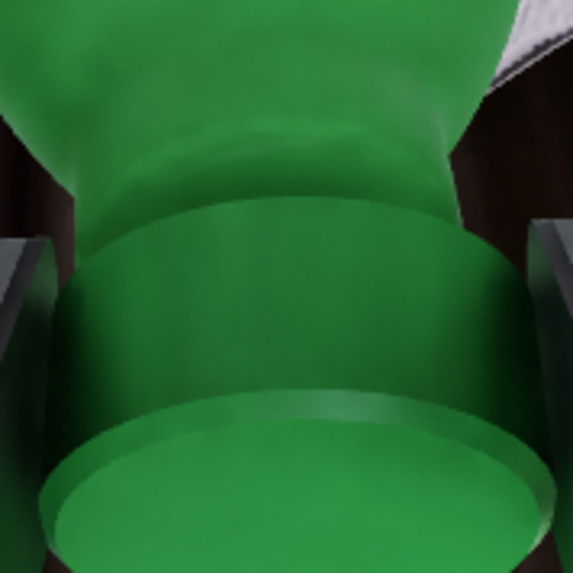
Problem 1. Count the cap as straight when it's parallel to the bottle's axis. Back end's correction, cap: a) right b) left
a

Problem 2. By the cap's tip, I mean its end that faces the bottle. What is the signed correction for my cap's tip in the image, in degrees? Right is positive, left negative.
-4.6°

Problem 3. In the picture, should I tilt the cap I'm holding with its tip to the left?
Yes

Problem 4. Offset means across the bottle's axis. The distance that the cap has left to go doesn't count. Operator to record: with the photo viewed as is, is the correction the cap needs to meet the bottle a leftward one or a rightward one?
Leftward

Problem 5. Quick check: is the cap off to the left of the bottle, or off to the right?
It's off to the right.

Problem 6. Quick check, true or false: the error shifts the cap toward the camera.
True

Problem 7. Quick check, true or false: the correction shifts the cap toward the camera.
False

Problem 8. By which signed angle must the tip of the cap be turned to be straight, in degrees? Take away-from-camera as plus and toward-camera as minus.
+8.6°
